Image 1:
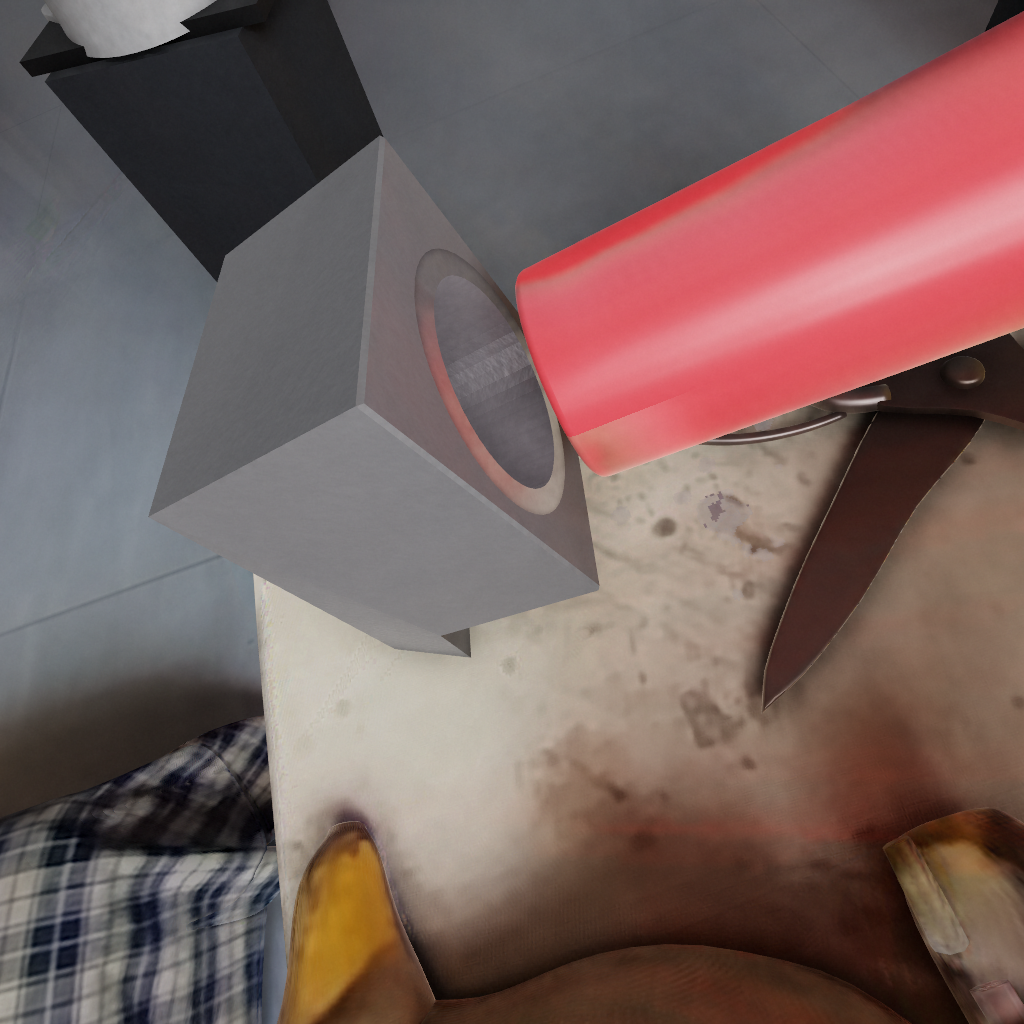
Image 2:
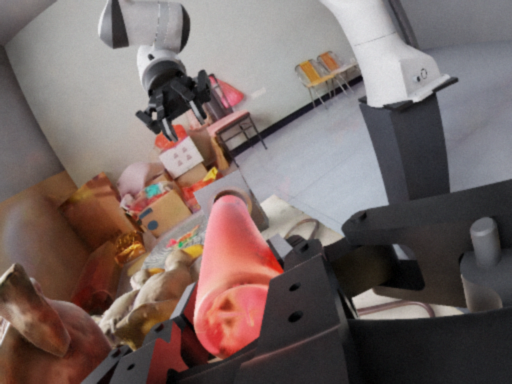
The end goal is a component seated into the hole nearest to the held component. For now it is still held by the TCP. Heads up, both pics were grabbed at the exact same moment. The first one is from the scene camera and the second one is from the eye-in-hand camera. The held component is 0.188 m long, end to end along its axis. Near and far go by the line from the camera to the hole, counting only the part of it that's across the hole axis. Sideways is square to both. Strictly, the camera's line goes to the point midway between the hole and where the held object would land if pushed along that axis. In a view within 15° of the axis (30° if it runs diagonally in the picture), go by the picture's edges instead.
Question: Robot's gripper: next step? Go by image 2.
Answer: Swing the component's rear end 4° left, pivoting on its leading end. Shift the component 4 mm up in the image. Then slide it straight in.
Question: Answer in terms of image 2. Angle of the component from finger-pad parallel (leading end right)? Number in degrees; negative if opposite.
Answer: -1
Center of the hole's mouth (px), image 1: [502, 382]
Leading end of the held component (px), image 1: [563, 378]
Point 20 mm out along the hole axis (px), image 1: [608, 331]
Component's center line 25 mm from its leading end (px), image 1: [708, 312]
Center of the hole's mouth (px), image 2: [229, 207]
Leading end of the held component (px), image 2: [229, 212]
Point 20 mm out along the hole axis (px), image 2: [228, 210]
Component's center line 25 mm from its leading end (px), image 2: [230, 217]
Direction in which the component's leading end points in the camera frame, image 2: [-0.14, -0.10, 0.99]
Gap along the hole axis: 10 mm
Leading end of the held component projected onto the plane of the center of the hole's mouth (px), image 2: [229, 211]
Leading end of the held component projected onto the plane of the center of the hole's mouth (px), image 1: [514, 400]
